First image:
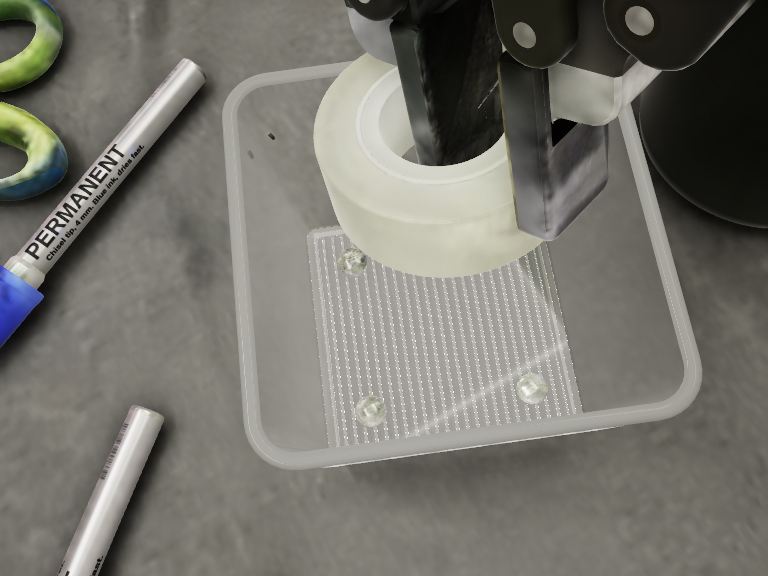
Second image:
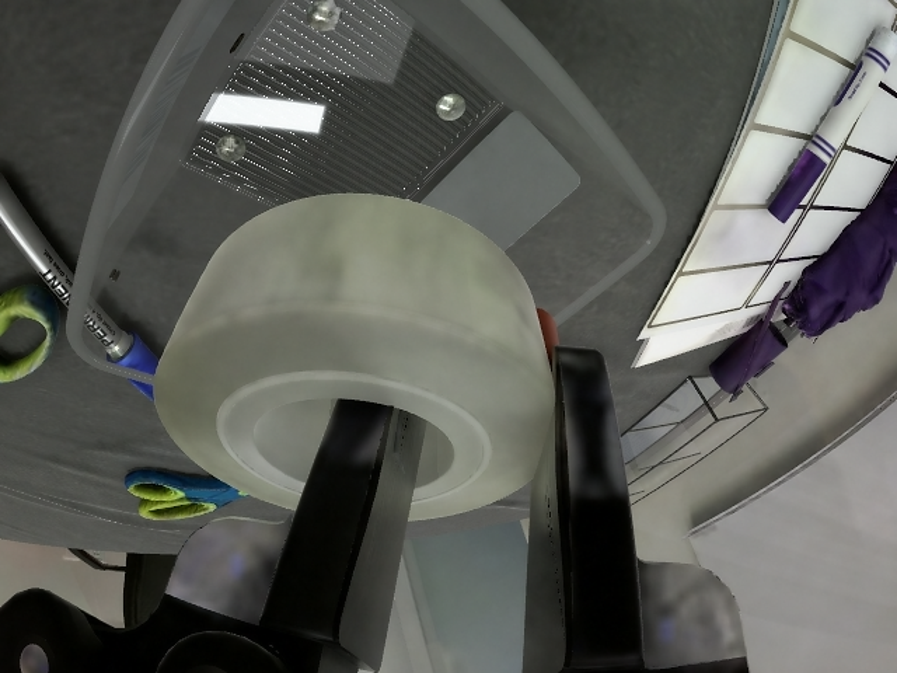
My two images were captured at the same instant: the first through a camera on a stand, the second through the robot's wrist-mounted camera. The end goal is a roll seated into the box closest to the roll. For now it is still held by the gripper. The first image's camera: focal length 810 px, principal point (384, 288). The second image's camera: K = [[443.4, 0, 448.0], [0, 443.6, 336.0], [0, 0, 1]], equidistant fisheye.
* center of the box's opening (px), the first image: (445, 229)
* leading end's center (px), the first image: (456, 178)
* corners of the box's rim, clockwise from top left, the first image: (232, 87), (599, 36), (696, 398), (262, 458)
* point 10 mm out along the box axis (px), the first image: (446, 211)
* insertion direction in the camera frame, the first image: [0.05, 0.34, 0.94]
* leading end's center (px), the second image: (371, 343)
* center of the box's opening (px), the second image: (366, 284)
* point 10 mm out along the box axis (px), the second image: (374, 324)
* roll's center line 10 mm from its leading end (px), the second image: (365, 397)
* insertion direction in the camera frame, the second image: [-0.25, -0.77, 0.59]
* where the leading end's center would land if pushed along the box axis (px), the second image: (358, 267)
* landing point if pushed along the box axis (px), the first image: (453, 213)
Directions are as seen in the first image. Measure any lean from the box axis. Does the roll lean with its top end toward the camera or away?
away
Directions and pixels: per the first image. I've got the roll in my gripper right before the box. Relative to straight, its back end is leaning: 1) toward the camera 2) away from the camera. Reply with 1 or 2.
2
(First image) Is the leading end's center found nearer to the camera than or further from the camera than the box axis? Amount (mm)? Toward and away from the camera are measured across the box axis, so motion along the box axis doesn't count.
4.5 mm further
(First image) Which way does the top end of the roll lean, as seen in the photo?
Left
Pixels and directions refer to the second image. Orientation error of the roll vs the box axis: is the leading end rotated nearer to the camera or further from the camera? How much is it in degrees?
6° further
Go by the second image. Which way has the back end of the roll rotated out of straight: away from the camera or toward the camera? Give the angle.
Toward the camera, 6°
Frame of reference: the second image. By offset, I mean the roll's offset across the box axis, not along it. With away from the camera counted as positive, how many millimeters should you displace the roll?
4.7 mm
